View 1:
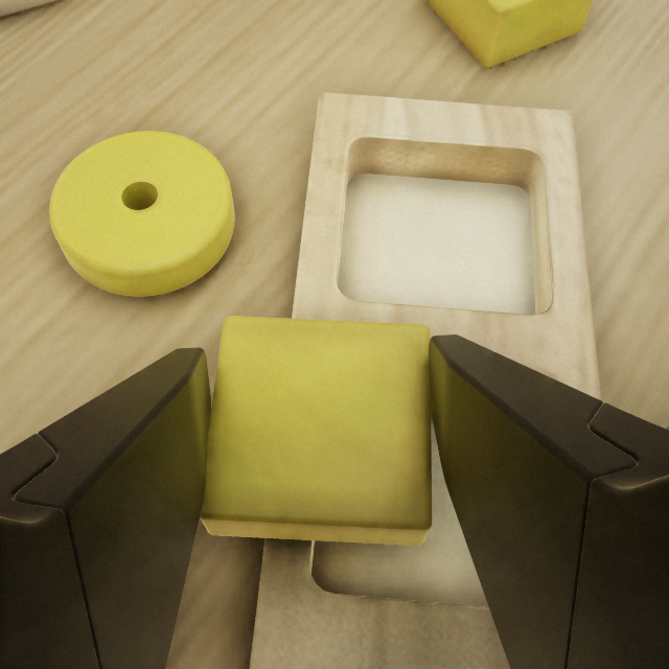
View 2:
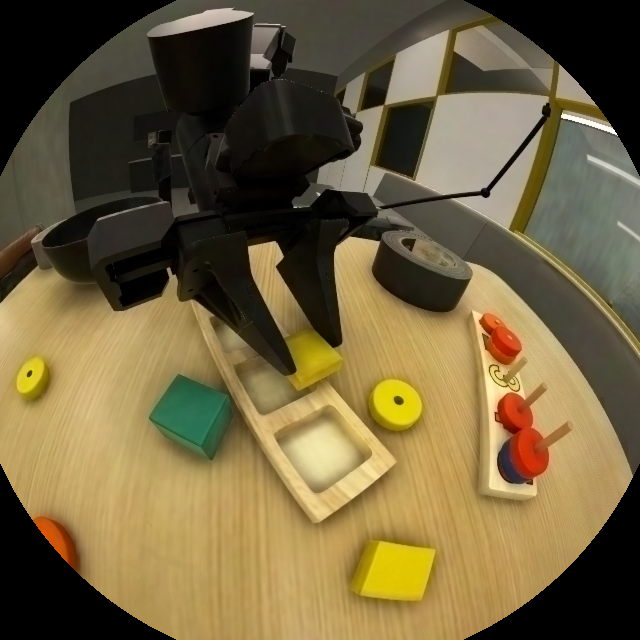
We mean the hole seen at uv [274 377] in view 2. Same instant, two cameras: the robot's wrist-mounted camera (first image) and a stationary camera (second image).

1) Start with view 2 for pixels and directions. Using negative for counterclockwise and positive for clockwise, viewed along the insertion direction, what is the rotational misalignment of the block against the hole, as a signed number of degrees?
-2°

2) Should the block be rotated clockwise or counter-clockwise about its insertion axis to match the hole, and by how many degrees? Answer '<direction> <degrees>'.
clockwise 2

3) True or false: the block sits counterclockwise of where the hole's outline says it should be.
True.

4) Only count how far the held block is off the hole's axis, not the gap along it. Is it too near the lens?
No

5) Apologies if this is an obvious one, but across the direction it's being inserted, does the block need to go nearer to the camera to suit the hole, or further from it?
nearer

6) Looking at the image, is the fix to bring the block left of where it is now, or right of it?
The fix is to bring it left.

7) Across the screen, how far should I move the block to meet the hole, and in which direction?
16.8 mm to the left

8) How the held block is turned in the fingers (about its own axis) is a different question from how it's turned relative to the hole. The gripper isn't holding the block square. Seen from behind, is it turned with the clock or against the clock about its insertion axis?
It's turned with the clock.
